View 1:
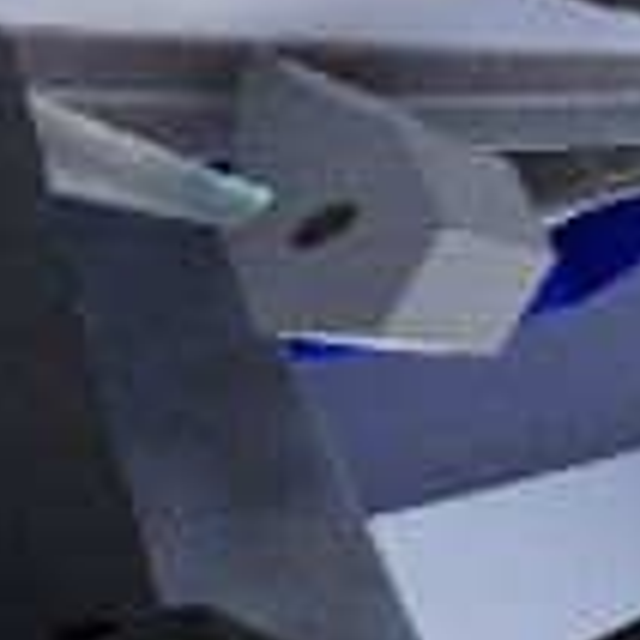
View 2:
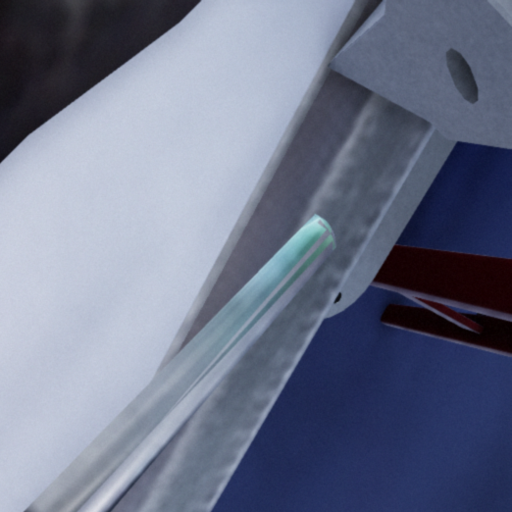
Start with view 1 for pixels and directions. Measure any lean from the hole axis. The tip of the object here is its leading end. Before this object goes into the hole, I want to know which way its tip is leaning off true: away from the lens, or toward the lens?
Away from the lens

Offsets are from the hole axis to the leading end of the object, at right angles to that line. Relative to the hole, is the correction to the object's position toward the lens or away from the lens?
Away from the lens

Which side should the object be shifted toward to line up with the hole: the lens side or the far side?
the far side
